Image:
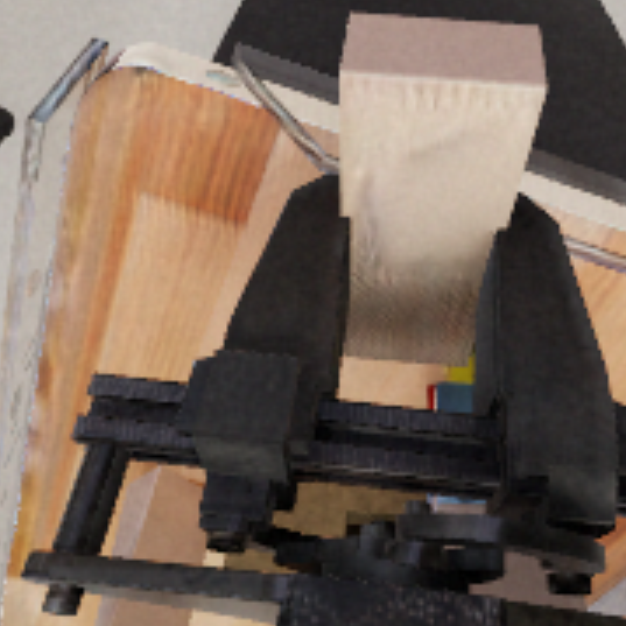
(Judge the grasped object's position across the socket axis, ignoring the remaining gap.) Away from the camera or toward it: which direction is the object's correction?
Toward the camera.

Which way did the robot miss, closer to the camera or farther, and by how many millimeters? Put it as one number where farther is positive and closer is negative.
+22 mm

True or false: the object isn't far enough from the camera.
False
